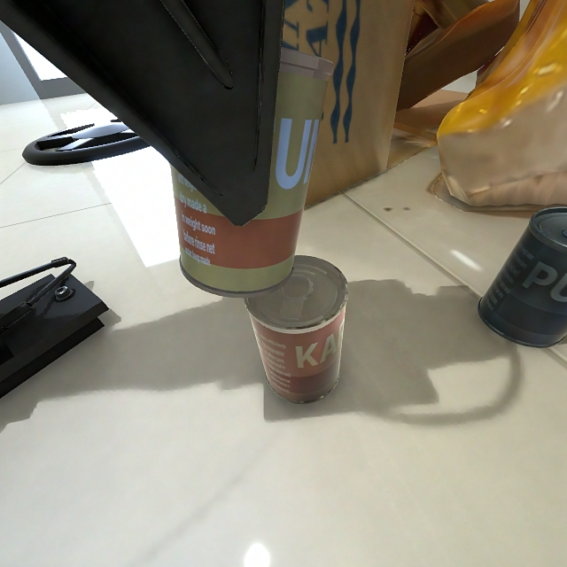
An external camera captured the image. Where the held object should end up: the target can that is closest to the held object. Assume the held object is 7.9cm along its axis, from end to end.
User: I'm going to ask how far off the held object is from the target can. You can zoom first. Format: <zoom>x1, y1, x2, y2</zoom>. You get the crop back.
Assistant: <zoom>50, 70, 380, 400</zoom>
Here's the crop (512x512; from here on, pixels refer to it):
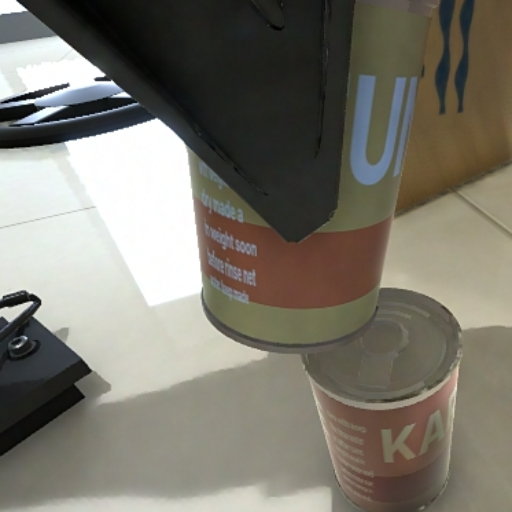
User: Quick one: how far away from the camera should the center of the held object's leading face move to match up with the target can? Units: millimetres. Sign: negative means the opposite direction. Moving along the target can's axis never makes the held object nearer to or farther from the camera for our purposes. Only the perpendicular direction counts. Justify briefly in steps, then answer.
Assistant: Leading end at (293, 298), target can at (380, 336)
Gap along the axis ≈ 16.0 mm
Pushed straight on, it lands at (302, 334)
Its miss has a component of 15.0 px away from the camera
Scale that way ≈ 2.04 px/mm
Offset = 15.0 / 2.04 = 7.4 mm
Final answer: -7.4
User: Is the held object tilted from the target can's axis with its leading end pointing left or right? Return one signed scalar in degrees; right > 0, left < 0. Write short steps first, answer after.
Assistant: Leading end at (293, 298)
10 mm back along its center line: (294, 270)
If it were straight, that would be at (286, 271)
The difference has a component of 8.2 px right
At about 3.38 px/mm, that's 8.2 / 3.38 = 2.4 mm
Its top leans asin(2.4 / 10) = 14° that way, so its leading end points left
Final answer: -14
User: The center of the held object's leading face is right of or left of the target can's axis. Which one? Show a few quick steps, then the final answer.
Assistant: Leading end at (293, 298), target can at (380, 336)
Gap along the axis ≈ 16.0 mm
Pushed straight on, it lands at (302, 334)
Its miss has a component of 76.2 px left
Scale that way ≈ 2.98 px/mm
Offset = 76.2 / 2.98 = 25.6 mm
Final answer: Left
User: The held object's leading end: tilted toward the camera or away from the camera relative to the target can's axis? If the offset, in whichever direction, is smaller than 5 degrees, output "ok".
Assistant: ok
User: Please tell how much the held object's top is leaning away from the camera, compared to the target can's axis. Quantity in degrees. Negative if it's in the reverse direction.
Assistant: 3
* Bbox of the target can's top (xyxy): [300, 287, 463, 402]
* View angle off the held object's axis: 56 degrees
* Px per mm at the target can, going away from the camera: 2.1
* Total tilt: 14 degrees
